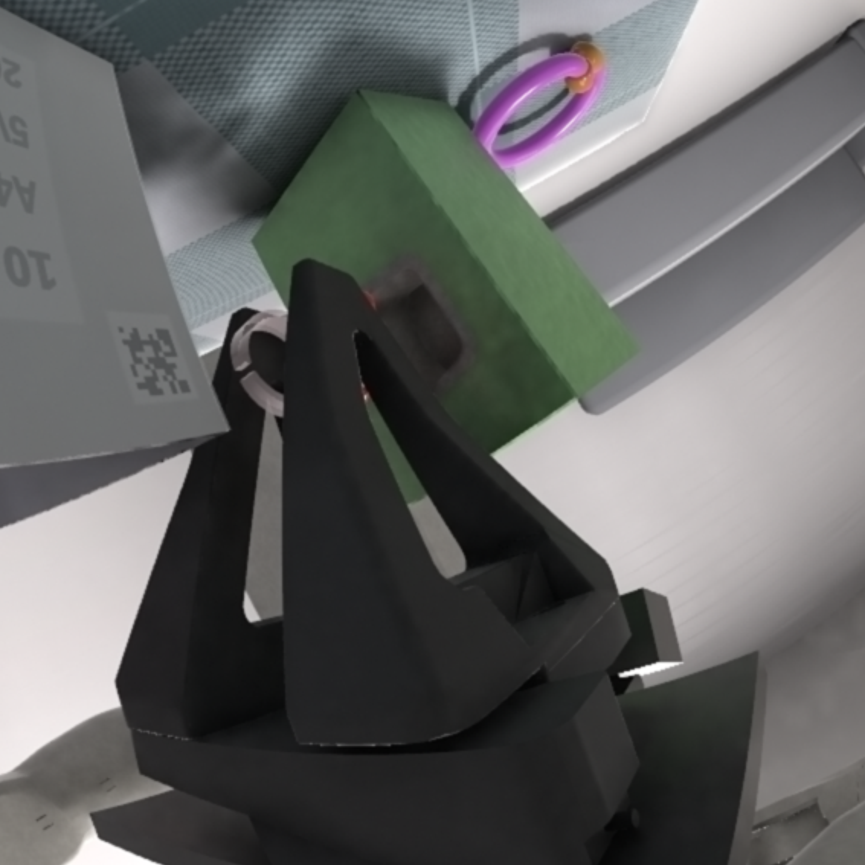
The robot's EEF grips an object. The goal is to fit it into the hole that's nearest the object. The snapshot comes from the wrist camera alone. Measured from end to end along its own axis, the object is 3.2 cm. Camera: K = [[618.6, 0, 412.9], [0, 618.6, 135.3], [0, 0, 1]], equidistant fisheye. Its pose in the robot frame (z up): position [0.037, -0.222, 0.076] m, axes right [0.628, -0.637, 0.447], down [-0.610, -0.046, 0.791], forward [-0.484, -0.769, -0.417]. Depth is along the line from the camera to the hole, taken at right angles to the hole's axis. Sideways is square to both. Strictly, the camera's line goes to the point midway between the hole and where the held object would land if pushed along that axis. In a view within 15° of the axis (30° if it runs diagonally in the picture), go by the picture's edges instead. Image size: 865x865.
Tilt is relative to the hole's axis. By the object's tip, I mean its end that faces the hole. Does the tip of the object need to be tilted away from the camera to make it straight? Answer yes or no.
no

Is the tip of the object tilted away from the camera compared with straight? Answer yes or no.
yes

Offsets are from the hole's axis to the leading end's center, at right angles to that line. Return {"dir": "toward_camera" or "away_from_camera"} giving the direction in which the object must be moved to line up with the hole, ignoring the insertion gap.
{"dir": "toward_camera"}

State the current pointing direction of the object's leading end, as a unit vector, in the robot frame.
[-0.13, -0.99, 0.00]

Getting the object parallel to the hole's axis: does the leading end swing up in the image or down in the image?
up

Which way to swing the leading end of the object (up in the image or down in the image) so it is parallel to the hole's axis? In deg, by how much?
up, 2°

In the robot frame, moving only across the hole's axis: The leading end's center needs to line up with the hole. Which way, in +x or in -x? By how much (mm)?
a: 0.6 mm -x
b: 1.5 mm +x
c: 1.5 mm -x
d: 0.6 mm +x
b

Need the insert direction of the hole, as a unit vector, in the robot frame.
[0.00, -1.00, 0.00]

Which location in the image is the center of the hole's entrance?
[404, 336]

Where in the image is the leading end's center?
[358, 346]

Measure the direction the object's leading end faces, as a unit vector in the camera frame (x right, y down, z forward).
[0.55, 0.13, 0.83]

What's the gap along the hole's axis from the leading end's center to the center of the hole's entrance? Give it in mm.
12.6 mm

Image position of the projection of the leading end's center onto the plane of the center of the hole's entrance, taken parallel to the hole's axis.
[398, 335]
